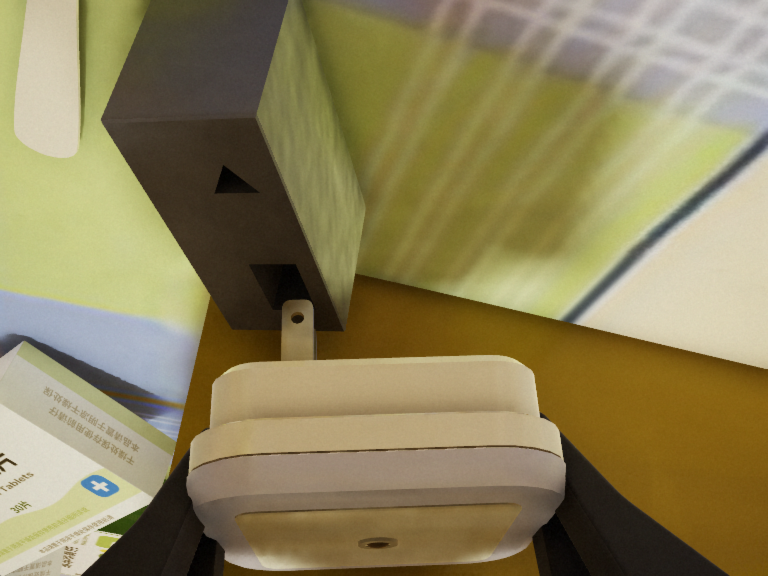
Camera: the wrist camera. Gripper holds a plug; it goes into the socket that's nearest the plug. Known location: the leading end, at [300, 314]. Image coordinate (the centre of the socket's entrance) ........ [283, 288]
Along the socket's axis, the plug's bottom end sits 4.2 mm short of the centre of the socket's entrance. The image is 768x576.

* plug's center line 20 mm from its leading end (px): [299, 402]
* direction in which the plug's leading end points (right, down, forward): [-0.04, -0.88, 0.48]
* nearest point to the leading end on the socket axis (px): [280, 304]
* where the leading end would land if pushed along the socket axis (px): [303, 298]

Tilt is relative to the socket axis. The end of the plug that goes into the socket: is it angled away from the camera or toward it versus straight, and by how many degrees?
Toward the camera, 2.2°

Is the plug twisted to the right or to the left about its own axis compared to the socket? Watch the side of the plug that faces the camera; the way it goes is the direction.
right

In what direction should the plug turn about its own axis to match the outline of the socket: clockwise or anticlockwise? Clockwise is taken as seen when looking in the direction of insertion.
anticlockwise

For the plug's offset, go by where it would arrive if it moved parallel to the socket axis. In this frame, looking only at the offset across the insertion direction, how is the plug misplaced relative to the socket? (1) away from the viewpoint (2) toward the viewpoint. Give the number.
1

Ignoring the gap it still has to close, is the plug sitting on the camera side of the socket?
No

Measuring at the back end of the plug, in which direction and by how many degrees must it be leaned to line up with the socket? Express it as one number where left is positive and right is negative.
+9.8°
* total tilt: 10.1°
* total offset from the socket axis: 5.3 mm
